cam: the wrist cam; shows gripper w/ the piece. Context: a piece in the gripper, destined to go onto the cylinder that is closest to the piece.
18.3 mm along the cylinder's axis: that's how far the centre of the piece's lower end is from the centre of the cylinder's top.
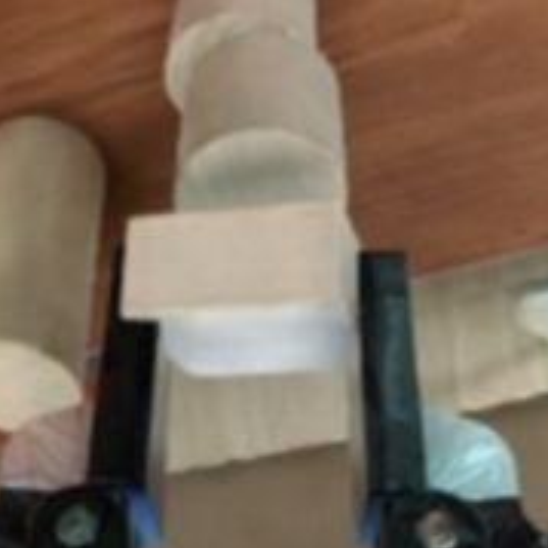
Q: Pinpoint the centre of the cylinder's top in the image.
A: (260, 201)
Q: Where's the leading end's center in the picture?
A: (258, 248)
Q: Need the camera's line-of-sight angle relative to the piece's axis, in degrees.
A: 67
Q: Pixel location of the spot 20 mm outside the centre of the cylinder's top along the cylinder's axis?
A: (258, 290)
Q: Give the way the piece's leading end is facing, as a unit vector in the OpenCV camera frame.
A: [-0.01, -0.87, 0.50]
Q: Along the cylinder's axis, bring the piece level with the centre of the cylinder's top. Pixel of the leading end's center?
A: (260, 169)
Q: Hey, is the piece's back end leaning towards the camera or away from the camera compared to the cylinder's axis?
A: Away
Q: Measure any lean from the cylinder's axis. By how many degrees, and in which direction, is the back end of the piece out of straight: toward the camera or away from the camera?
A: 23°, away from the camera
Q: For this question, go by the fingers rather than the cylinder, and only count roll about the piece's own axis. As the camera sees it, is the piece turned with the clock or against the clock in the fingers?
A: against
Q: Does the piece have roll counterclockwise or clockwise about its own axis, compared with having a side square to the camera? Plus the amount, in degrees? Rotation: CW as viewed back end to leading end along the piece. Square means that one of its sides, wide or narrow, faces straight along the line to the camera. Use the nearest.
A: 16 degrees counterclockwise
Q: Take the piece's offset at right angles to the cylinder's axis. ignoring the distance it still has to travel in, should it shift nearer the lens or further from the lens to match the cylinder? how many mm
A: further from the lens, 6.9 mm
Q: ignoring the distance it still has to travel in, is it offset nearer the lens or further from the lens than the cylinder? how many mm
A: nearer the lens, 6.9 mm
